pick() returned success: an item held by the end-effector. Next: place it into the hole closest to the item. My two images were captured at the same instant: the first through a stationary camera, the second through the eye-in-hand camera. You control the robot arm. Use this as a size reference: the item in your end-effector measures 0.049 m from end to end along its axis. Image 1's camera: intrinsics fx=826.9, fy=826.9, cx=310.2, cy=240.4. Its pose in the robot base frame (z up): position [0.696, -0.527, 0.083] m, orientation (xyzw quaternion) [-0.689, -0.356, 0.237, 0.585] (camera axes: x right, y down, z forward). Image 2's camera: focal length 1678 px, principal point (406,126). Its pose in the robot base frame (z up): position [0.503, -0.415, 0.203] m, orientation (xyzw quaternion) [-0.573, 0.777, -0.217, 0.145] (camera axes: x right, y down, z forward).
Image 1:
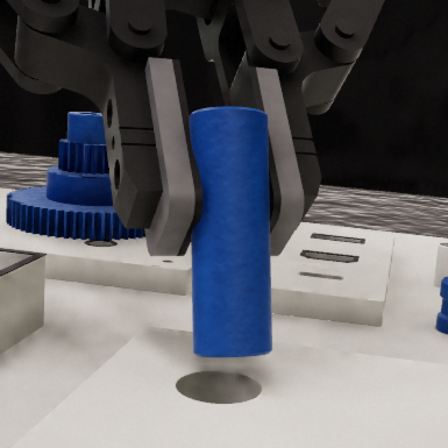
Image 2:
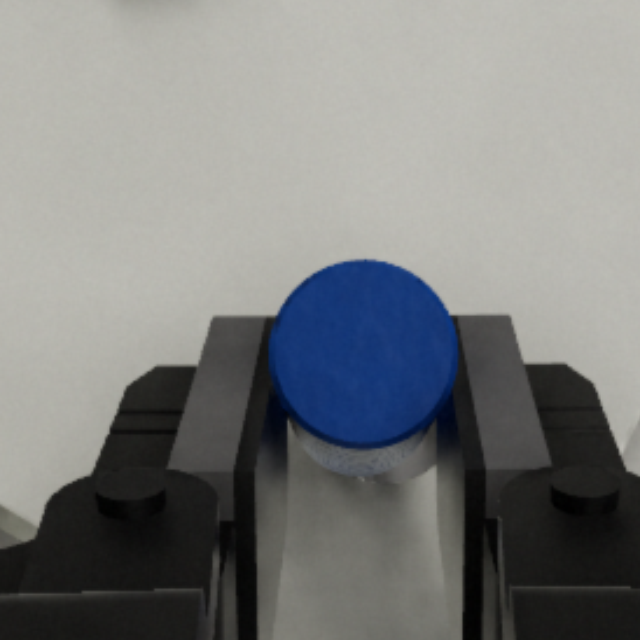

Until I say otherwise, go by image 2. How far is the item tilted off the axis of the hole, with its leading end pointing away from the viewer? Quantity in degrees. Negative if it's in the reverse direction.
16
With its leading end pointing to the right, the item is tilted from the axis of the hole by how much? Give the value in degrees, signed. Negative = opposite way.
-1
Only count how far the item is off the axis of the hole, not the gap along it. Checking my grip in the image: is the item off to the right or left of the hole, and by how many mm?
Left, 2.8 mm
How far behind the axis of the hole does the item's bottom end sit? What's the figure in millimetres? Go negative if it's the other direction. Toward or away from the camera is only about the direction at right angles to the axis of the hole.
-1.5
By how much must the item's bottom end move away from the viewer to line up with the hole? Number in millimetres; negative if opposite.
1.5
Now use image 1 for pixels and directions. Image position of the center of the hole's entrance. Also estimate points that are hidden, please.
(219,385)
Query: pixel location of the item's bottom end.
(232,353)
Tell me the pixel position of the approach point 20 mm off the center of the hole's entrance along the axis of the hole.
(226,289)
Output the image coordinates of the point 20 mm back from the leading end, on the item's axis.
(231,254)
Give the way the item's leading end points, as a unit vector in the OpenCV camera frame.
[0.02, 1.00, -0.05]
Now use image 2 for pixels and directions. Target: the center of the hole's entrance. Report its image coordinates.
(385,410)
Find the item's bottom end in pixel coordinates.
(360,403)
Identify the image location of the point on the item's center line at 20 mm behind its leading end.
(361,386)
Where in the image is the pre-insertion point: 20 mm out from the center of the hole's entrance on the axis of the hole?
(387,342)
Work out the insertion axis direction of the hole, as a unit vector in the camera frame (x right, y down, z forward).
[-0.02, 0.50, 0.86]
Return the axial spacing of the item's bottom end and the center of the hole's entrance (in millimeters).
6.0
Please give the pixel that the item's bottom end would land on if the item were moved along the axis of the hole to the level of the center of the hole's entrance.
(360,422)
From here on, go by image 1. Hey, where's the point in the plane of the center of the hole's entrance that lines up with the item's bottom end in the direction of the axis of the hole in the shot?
(230,382)
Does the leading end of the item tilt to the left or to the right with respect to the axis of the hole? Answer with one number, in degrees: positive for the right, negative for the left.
5
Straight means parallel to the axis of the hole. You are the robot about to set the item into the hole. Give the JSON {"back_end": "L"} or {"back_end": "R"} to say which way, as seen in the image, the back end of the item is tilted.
{"back_end": "L"}
